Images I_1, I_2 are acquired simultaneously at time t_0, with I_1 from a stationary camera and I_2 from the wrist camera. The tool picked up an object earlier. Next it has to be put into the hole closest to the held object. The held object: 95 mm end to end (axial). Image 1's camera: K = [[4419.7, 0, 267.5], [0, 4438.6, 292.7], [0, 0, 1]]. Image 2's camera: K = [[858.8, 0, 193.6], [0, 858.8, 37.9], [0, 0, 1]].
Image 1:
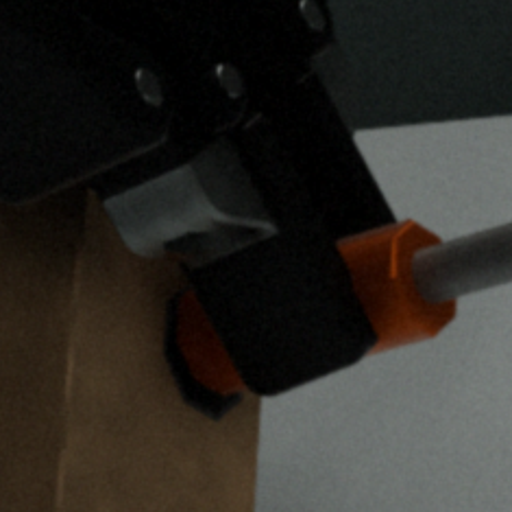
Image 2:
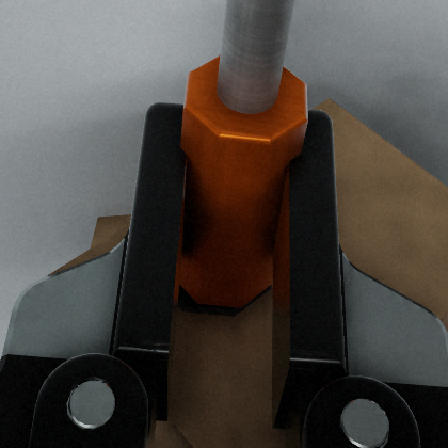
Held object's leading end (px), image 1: (206, 339)
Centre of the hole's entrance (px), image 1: (204, 351)
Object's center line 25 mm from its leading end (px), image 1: (343, 300)
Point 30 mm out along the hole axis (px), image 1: (371, 310)
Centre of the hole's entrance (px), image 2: (212, 261)
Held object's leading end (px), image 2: (221, 264)
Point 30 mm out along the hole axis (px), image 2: (227, 135)
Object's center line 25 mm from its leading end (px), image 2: (236, 165)
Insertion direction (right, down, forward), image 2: [-0.06, 0.76, 0.64]
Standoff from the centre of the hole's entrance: 0.0022 m
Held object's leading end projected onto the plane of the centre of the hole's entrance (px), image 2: (220, 272)
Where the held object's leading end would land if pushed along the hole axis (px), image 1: (194, 342)
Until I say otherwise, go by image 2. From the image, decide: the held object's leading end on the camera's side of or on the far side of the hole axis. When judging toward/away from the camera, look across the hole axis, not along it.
Camera's side
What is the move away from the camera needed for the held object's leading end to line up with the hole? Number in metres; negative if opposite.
0.0019
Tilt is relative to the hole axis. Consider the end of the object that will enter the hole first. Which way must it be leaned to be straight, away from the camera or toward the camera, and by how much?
Toward the camera, 2.0°
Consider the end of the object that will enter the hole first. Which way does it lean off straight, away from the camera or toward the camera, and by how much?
Away from the camera, 2.0°
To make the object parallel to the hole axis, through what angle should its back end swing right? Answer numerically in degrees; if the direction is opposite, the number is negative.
-0.5
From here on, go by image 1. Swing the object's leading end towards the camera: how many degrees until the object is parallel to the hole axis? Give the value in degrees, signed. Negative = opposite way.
0.9
